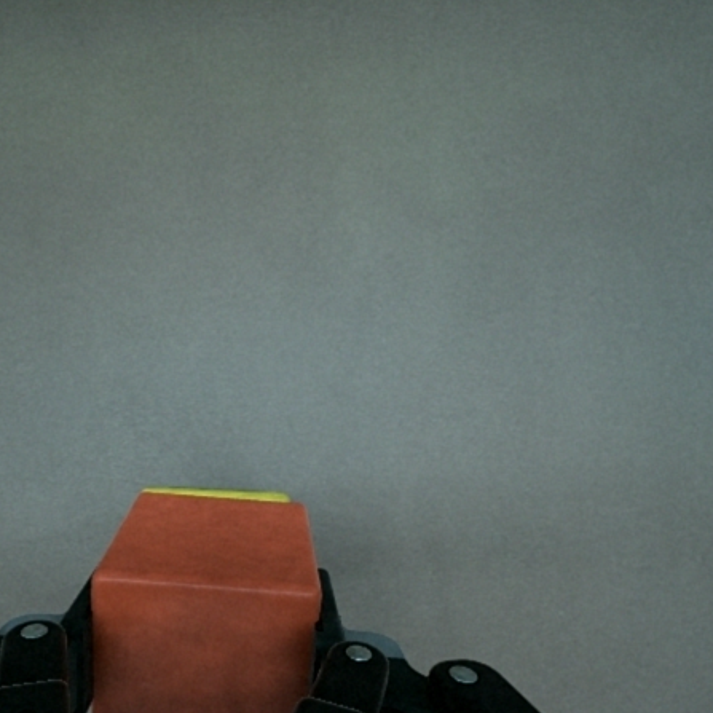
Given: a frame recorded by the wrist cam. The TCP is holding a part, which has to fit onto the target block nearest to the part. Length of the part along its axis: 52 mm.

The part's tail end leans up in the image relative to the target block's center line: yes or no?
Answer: No
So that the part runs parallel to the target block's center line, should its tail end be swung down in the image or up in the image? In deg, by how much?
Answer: Up, 19.9°
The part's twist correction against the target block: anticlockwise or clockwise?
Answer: The twist correction is anticlockwise.
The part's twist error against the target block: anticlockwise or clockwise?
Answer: The twist error is clockwise.
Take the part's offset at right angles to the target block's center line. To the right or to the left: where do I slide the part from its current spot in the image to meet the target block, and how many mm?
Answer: To the left, 2.5 mm
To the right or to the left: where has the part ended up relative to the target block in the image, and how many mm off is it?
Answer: To the right, 2.5 mm
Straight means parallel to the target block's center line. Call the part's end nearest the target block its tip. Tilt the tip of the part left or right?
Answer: Left
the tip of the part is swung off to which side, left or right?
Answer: right
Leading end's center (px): (217, 571)
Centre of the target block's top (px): (211, 564)
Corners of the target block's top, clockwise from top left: (140, 488), (289, 494), (284, 641), (132, 636)
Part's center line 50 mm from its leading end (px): (201, 678)
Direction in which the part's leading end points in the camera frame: [0.02, -0.25, 0.97]
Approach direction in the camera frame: [-0.02, 0.09, 1.00]
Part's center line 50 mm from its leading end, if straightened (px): (208, 605)
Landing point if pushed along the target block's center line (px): (219, 566)
